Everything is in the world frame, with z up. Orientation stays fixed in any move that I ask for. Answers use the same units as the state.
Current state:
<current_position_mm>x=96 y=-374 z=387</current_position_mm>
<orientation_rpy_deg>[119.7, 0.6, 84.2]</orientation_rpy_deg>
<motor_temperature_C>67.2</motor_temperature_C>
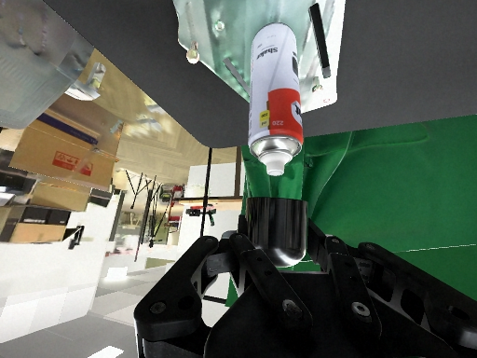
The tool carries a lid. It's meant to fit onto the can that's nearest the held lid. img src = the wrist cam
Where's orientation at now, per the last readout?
[119.7, 0.6, 84.2]
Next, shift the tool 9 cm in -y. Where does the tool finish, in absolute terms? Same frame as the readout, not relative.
x=96 y=-464 z=387
